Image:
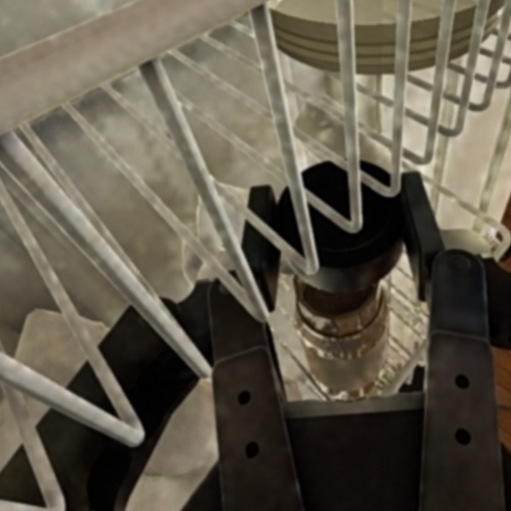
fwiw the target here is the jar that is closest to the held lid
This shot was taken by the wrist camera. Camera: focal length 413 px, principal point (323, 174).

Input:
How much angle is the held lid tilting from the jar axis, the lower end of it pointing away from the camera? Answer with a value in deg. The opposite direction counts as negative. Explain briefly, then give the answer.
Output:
If it were straight, the held lid would be seen about 36° from end-on
It's seen about 32° from end-on
Its top leans 36 - 32 = 4° nearer to the camera, so its lower end points further from the camera
Answer: 4
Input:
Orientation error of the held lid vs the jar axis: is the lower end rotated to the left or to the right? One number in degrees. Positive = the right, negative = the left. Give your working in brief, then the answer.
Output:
Lower end at (343, 235)
10 mm back along its center line: (341, 220)
If it were straight, that would be at (341, 219)
The difference has a component of 0.3 px to the left
At about 2.84 px/mm, that's 0.3 / 2.84 = 0.1 mm
Its top leans asin(0.1 / 10) = 1° that way, so its lower end points to the right
Answer: 1
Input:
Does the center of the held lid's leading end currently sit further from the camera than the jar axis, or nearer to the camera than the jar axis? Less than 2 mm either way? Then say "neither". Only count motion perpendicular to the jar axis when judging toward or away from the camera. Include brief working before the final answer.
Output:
Lower end at (343, 235), jar at (336, 277)
Gap along the axis ≈ 38.8 mm
Pushed straight on, it lands at (349, 288)
Its miss has a component of 11.8 px nearer to the camera
Scale that way ≈ 2.04 px/mm
Offset = 11.8 / 2.04 = 5.8 mm
Answer: Nearer
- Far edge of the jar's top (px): (331, 241)
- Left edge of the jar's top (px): (292, 284)
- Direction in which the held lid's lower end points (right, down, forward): [0.11, 0.64, 0.76]
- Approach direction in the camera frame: [0.11, 0.69, 0.71]
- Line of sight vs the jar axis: 30 degrees
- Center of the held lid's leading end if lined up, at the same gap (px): (327, 225)
